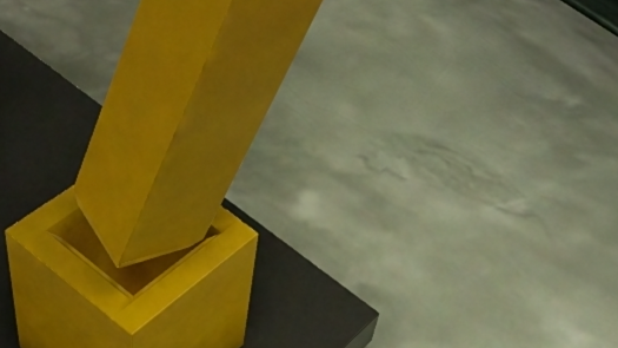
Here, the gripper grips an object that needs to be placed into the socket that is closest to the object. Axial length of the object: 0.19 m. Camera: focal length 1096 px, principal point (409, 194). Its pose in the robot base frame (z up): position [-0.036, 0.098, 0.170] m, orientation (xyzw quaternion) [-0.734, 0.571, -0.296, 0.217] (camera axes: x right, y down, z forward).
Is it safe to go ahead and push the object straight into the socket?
No. Tilt the object's tail end 15 degrees to the left, pivoting on its lower end. Twist it 15 degrees anticlockwise, as seen from its tail end. Shift the object 2.2 mm further from the camera. Then slide it straight in.
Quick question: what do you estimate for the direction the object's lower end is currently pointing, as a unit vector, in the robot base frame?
[-0.08, 0.24, -0.97]
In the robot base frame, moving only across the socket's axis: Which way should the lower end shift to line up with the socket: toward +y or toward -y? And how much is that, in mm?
0.6 mm +y
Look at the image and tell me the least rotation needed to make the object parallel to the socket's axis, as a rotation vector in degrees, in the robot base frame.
[-14, -4, 0]
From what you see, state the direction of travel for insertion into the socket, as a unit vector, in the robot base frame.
[0.00, 0.00, -1.00]
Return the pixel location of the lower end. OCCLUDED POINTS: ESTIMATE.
(134, 226)
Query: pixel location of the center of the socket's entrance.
(134, 231)
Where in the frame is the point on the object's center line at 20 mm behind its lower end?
(173, 133)
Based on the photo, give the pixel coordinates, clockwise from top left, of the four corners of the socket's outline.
(50, 230), (136, 171), (216, 232), (132, 297)
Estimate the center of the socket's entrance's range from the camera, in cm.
16.8 cm
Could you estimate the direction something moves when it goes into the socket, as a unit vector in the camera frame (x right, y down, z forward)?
[-0.19, 0.66, 0.73]
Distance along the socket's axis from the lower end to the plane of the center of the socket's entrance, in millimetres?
4.0 mm
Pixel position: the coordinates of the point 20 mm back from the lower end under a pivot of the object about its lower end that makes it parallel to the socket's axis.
(134, 128)
